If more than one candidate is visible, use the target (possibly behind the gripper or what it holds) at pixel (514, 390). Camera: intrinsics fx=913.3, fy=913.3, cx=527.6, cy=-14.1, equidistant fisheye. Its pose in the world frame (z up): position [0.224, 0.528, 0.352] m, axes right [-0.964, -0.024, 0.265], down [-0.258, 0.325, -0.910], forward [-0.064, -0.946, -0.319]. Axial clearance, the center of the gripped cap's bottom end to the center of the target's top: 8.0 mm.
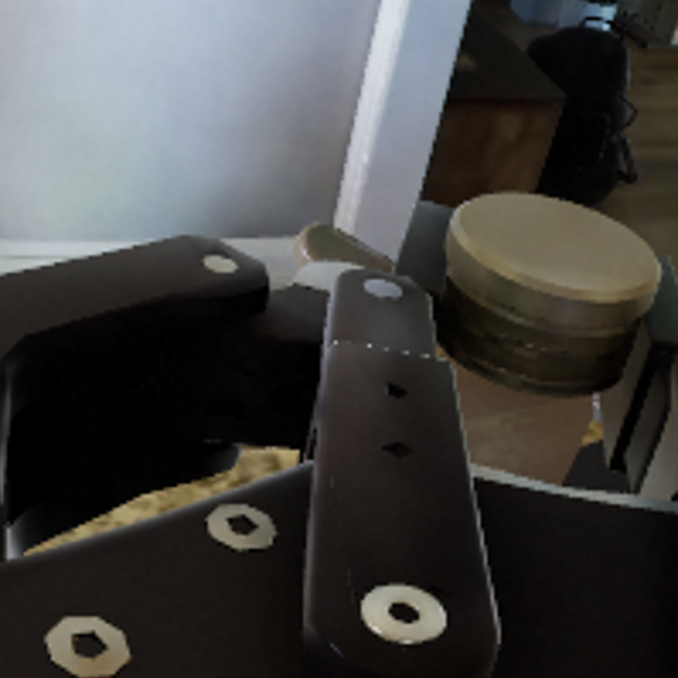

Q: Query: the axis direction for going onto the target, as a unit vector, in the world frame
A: [0.00, 0.00, -1.00]
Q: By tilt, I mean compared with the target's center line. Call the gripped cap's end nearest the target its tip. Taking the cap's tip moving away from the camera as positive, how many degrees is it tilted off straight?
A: -9°
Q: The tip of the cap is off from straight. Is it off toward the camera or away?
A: toward
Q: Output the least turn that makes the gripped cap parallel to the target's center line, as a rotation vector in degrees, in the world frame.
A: [-9, -1, 0]
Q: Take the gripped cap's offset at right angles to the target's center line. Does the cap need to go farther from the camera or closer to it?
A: Closer to the camera, by 3.7 mm.
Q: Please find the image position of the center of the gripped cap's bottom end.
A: x=528, y=336
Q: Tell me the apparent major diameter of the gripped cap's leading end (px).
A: 209
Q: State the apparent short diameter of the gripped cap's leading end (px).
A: 104
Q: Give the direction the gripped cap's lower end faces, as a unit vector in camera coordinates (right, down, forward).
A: [-0.25, 0.95, 0.16]
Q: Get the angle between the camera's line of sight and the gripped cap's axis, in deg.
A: 60
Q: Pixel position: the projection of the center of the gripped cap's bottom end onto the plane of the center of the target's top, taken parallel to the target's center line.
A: x=514, y=373
